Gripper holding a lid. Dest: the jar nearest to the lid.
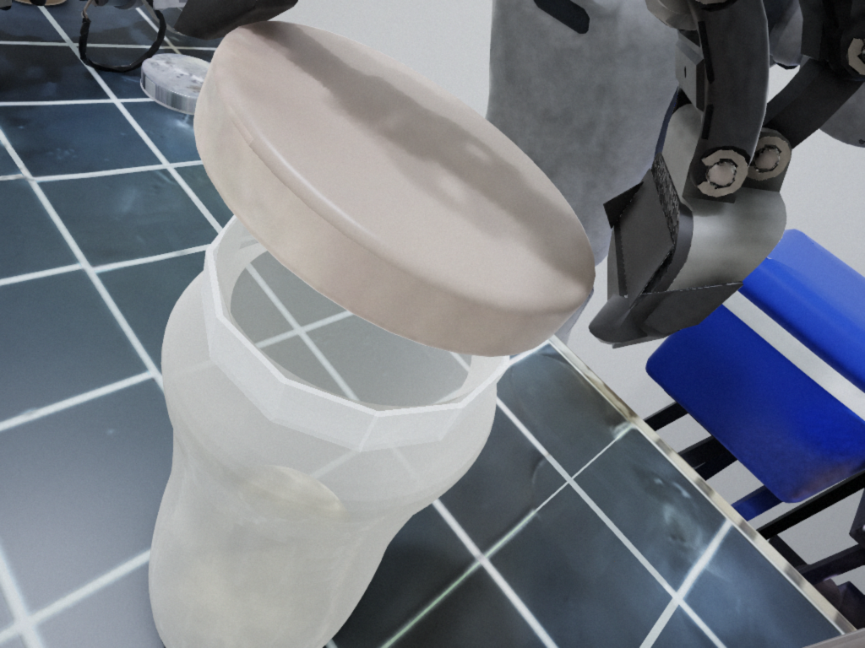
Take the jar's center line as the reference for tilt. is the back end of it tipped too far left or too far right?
right

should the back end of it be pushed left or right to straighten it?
left

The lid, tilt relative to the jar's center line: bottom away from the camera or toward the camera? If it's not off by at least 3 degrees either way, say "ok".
toward

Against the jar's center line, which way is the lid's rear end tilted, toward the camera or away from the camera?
away

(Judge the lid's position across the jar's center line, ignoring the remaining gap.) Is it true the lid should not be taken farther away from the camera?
Yes

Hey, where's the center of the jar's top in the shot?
(373, 284)

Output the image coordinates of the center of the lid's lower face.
(399, 203)

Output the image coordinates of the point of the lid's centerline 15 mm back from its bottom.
(428, 158)

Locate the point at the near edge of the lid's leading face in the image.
(356, 321)

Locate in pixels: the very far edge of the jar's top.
(403, 206)

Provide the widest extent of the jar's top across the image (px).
319 px

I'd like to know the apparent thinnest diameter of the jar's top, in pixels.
206 px

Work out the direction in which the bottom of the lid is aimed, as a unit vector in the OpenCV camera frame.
[-0.52, 0.64, 0.56]

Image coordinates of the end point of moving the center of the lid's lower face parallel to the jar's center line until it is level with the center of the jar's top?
(388, 232)

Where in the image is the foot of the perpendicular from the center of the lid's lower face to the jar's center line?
(385, 254)
